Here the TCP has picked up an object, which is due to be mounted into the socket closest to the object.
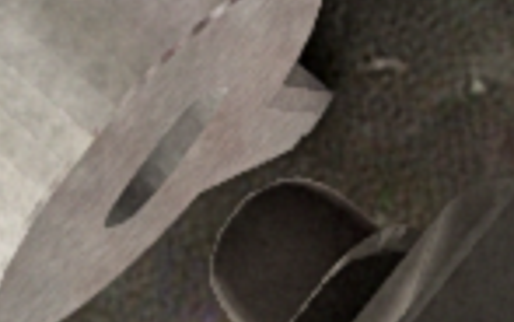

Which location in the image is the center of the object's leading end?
[237, 214]
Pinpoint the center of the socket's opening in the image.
[165, 157]
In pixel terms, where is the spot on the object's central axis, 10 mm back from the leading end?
[301, 270]
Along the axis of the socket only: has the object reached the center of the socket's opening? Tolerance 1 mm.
no
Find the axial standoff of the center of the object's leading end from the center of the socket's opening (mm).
11.8
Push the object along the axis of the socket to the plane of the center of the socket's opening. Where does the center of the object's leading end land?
[161, 149]
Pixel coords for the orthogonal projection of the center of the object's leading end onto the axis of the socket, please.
[240, 221]
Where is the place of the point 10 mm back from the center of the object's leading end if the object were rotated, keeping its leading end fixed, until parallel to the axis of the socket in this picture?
[302, 269]
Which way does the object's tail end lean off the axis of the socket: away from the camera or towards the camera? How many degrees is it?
1.1° towards
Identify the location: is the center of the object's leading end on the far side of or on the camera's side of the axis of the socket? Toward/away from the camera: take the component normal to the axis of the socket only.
camera's side
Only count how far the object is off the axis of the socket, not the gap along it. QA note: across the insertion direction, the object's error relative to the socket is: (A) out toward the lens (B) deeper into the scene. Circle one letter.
A
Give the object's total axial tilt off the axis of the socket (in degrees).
1.2
